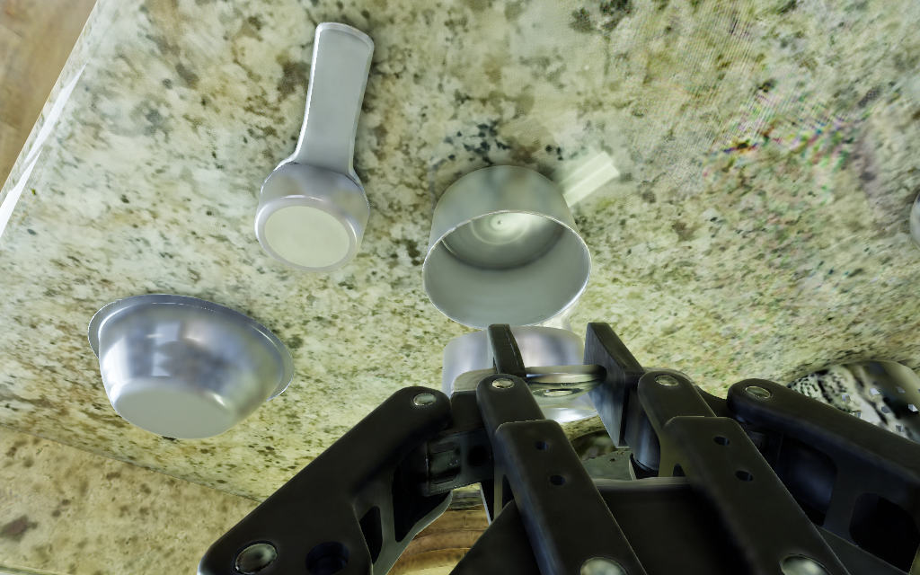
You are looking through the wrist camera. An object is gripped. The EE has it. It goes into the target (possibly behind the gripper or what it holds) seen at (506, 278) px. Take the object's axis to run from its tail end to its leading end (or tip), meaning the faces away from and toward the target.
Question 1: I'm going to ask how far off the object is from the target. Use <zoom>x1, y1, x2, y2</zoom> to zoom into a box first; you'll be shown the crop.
<zoom>400, 130, 700, 430</zoom>
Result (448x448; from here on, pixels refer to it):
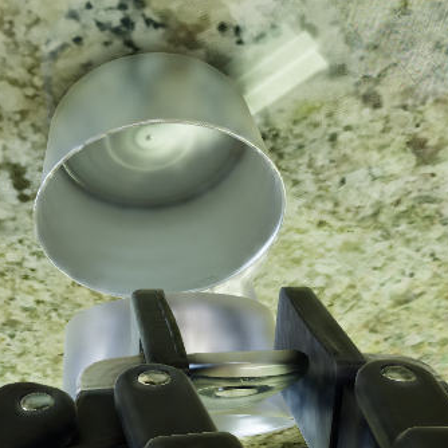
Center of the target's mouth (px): [159, 221]
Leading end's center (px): [167, 319]
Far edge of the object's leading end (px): [172, 341]
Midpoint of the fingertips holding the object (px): [219, 330]
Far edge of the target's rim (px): [168, 297]
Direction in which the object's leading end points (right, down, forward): [-0.04, -0.93, 0.35]
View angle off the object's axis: 76°
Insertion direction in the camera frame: [-0.02, -0.72, 0.69]
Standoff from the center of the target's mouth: 35 mm
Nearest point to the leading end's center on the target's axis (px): [169, 301]
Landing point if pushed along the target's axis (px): [158, 239]
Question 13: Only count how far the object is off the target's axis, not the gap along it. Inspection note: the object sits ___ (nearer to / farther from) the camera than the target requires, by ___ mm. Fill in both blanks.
Farther from, 9 mm
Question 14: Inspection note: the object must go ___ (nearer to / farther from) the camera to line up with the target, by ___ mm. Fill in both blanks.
Nearer to, 9 mm
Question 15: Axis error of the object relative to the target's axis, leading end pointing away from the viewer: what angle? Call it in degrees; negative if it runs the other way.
-23
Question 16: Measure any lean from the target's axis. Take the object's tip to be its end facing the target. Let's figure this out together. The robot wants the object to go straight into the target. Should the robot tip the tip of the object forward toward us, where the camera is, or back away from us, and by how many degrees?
Back away from us, 23 degrees.
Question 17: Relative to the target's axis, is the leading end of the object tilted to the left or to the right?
Right
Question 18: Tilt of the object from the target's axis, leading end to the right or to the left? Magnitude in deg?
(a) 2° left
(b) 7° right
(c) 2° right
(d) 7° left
c
